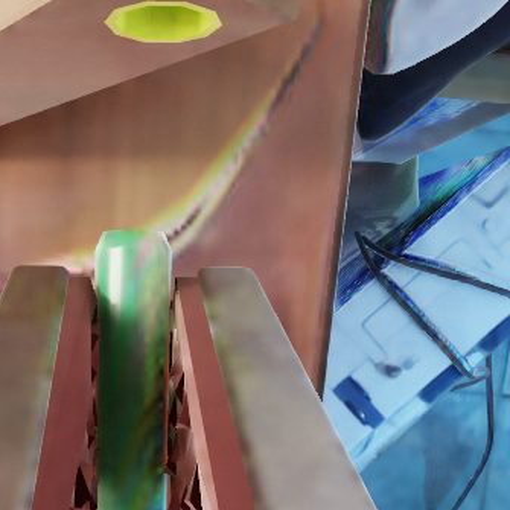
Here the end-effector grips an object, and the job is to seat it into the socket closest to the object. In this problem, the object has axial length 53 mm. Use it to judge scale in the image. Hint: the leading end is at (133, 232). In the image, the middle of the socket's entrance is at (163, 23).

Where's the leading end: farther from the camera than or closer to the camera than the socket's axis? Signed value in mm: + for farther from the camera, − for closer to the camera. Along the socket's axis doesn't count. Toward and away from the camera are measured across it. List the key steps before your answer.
Leading end at (133, 232), socket at (163, 23)
Gap along the axis ≈ 18.6 mm
Pushed straight in, it lands at (140, 14)
Its miss has a component of 9.1 px closer to the camera
Scale that way ≈ 4.15 px/mm
Offset = 9.1 / 4.15 = 2.2 mm
=> -2.2
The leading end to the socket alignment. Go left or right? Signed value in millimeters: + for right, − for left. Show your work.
Leading end at (133, 232), socket at (163, 23)
Gap along the axis ≈ 18.6 mm
Pushed straight in, it lands at (140, 14)
Its miss has a component of 23.4 px left
Scale that way ≈ 11.29 px/mm
Offset = 23.4 / 11.29 = 2.1 mm
=> +2.1
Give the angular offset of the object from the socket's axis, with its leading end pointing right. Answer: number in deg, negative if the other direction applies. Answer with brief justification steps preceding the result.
Leading end at (133, 232)
20 mm back along its center line: (130, 447)
If it were straight, that would be at (127, 447)
The difference has a component of 3.7 px right
At about 10.53 px/mm, that's 3.7 / 10.53 = 0.4 mm
Its rear end leans asin(0.4 / 20) = 1° that way, so its leading end points left
=> -1
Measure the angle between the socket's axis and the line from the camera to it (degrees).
71°
